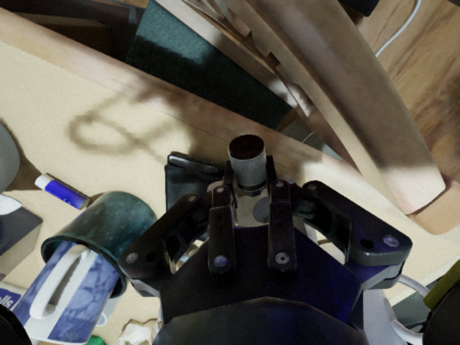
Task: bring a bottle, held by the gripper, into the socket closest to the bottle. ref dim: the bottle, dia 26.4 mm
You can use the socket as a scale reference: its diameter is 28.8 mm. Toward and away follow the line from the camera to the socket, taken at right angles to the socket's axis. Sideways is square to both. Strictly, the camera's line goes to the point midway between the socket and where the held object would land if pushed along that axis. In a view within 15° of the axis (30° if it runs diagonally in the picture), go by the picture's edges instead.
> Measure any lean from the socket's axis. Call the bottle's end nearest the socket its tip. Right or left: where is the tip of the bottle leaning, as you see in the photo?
left
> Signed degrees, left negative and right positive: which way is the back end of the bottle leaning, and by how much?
+17°
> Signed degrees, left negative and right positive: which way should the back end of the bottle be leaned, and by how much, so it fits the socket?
-17°
